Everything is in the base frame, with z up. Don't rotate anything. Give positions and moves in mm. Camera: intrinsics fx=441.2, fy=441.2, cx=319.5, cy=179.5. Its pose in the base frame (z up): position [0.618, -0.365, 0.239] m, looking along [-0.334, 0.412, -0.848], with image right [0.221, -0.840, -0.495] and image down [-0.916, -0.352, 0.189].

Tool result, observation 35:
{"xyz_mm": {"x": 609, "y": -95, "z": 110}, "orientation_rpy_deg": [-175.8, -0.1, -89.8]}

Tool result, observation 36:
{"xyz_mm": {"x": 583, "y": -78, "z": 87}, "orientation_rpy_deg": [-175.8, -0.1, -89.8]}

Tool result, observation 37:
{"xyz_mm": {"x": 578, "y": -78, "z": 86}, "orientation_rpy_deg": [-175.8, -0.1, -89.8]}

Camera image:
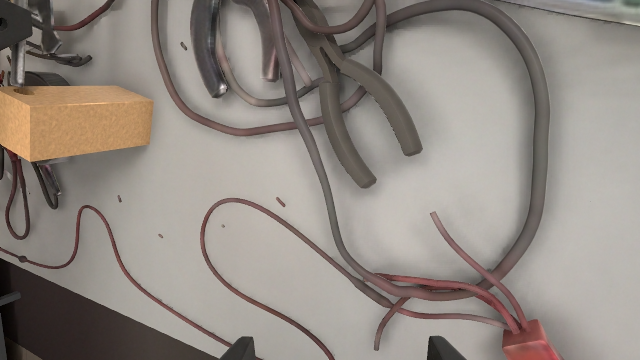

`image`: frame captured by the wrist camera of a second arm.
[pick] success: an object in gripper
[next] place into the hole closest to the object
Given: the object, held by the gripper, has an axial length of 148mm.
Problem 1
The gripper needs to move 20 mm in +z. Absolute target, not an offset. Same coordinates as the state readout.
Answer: {"x": 578, "y": -78, "z": 106}
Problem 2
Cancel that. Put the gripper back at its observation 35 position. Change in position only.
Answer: {"x": 31, "y": -17, "z": 24}
